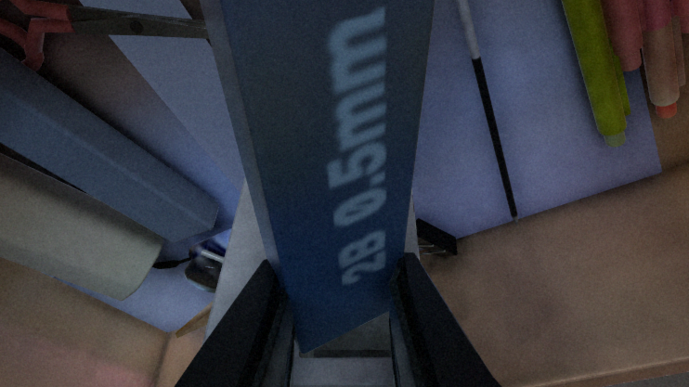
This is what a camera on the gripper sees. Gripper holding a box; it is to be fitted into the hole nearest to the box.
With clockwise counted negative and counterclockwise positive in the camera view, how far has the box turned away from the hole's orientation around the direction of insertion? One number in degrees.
+28°
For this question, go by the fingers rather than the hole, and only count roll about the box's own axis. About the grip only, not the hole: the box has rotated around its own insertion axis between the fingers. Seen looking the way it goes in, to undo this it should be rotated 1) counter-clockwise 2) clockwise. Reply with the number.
2
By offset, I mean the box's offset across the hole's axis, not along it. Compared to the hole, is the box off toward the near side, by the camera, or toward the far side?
Toward the near side, 1.0 mm.
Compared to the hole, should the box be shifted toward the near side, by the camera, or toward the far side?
Toward the far side, 1.0 mm.
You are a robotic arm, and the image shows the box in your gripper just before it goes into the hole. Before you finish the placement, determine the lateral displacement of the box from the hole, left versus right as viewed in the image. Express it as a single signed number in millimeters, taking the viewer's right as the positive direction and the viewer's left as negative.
-2.4 mm
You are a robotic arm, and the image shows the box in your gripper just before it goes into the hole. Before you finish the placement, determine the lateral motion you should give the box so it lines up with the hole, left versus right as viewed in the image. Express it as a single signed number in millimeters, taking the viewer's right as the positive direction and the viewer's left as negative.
+2.4 mm
